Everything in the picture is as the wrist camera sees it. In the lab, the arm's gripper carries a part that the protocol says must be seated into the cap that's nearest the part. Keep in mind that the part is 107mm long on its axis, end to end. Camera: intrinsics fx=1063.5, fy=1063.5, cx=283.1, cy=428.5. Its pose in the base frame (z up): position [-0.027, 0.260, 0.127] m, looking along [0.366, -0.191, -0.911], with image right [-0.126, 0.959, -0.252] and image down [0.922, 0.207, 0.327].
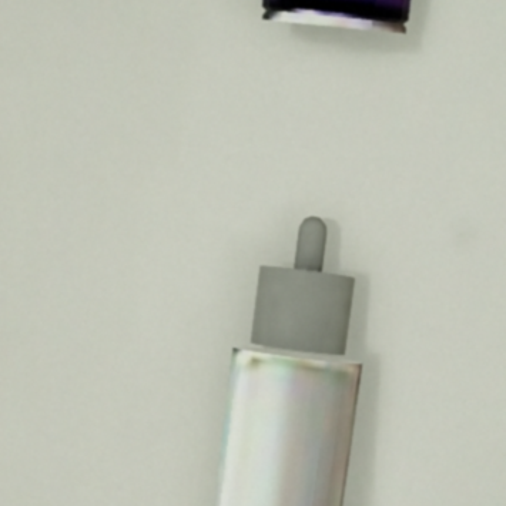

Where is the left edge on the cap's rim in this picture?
(272, 20)

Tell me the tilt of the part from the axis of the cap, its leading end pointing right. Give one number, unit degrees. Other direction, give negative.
1

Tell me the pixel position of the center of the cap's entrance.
(333, 26)

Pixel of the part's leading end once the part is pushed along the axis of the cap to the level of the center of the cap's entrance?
(334, 26)

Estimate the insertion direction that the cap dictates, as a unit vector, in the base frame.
[-1.00, -0.03, 0.00]

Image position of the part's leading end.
(314, 216)

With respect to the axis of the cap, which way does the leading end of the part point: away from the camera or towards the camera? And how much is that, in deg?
15 degrees away

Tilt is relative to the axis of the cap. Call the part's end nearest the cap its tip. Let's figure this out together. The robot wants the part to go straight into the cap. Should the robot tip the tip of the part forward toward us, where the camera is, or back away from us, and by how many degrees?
Forward toward us, 15 degrees.

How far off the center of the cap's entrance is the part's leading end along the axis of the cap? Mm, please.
17 mm

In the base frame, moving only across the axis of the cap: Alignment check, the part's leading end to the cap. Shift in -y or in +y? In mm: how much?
0 mm

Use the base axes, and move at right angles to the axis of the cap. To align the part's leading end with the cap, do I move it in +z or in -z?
+z

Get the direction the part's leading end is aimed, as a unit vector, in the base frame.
[-0.97, -0.06, -0.25]

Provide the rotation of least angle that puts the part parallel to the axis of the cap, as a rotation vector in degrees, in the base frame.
[0, 15, -2]

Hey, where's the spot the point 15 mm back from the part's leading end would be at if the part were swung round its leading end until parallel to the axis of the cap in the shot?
(299, 364)

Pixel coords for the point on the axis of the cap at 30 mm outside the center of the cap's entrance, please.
(300, 351)

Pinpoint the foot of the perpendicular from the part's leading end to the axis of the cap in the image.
(313, 220)

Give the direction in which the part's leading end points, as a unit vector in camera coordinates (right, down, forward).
[0.13, -0.99, -0.11]
